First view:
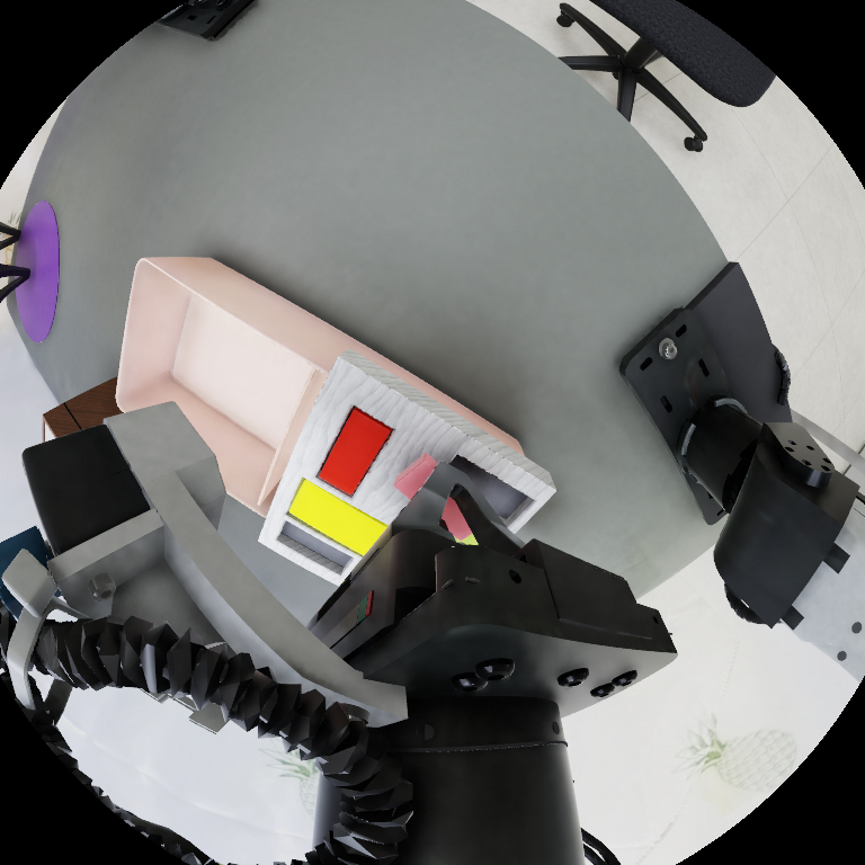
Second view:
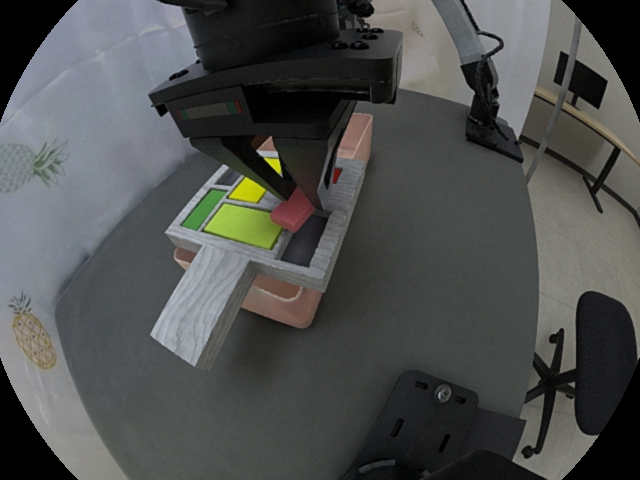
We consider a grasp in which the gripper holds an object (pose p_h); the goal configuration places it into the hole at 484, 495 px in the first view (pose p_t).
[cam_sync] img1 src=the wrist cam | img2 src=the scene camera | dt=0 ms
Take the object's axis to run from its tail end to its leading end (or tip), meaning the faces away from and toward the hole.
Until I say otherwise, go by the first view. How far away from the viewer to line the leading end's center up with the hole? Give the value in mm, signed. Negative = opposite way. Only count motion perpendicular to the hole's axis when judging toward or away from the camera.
4
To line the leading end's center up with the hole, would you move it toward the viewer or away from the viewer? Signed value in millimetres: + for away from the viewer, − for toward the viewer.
4
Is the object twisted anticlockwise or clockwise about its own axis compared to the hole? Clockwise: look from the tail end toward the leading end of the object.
clockwise
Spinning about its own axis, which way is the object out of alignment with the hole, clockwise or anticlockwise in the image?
It's out clockwise.
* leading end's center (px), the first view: [444, 494]
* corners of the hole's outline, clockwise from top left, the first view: [456, 453], [536, 500], [507, 530], [430, 488]
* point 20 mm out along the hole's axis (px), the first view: [486, 522]
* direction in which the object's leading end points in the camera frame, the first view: [0.07, -0.44, 0.90]
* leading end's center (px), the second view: [303, 205]
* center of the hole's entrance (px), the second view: [304, 232]
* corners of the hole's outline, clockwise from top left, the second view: [301, 204], [332, 210], [308, 267], [273, 258]
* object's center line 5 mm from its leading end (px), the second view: [302, 200]
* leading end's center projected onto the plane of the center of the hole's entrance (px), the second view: [304, 211]
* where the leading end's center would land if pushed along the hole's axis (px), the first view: [445, 488]
